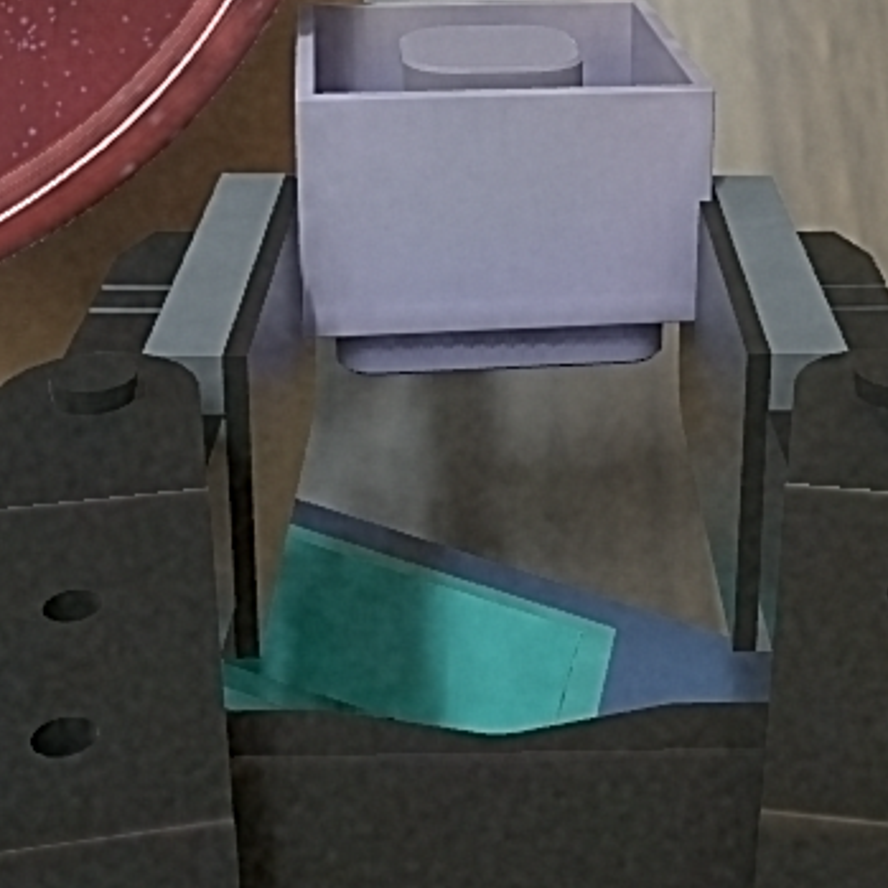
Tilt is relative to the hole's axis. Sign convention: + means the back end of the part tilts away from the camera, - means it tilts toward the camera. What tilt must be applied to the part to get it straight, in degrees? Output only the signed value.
+9.3
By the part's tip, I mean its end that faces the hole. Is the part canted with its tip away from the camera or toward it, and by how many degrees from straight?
Tip away from the camera, 9.3°
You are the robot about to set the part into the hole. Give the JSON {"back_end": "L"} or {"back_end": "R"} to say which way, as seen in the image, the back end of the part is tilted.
{"back_end": "L"}
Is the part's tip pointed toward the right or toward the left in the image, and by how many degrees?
Toward the right, 15.1°
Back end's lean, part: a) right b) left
b
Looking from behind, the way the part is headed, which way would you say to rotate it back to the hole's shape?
Clockwise.
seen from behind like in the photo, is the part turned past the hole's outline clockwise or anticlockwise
anticlockwise
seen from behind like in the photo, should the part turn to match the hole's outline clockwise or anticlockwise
clockwise
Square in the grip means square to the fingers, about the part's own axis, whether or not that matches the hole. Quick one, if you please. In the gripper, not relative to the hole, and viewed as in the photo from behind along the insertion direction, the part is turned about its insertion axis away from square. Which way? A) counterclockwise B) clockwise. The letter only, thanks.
A
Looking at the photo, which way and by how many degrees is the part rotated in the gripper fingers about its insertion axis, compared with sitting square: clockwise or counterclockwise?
counterclockwise, 5.6°
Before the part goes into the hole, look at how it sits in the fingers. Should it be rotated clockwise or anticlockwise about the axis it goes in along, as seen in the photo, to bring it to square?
It should be rotated clockwise.
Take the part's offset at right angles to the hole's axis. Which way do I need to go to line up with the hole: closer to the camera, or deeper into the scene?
Closer to the camera.
